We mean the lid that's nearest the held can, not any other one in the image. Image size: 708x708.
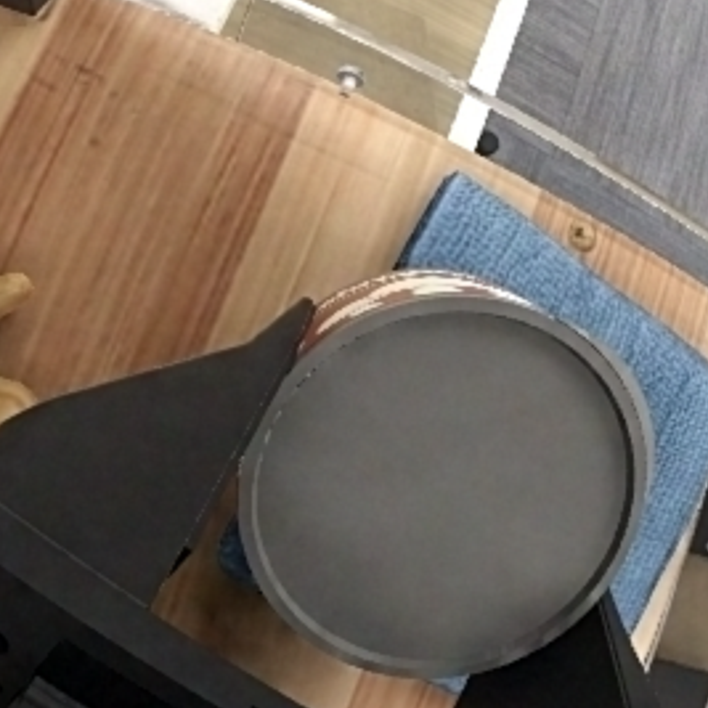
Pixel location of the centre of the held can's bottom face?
(421, 441)
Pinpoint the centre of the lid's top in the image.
(546, 461)
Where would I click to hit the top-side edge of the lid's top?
(569, 322)
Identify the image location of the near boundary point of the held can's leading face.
(251, 402)
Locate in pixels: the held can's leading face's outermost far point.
(574, 475)
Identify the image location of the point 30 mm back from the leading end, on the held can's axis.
(450, 507)
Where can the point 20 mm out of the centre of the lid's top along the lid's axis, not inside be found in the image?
(596, 470)
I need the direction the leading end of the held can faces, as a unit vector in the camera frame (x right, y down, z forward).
[-0.06, -0.31, 0.95]
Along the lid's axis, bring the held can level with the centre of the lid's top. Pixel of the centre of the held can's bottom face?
(398, 437)
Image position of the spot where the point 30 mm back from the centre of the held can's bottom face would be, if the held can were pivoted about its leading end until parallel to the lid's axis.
(491, 454)
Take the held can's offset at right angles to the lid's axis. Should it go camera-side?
No.
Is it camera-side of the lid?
Yes.
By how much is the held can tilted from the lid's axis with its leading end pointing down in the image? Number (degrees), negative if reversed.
-18
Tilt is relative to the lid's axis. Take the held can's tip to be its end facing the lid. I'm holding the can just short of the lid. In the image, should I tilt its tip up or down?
Down
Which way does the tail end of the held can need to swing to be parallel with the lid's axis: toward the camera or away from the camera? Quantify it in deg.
away, 9°
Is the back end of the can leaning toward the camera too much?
Yes
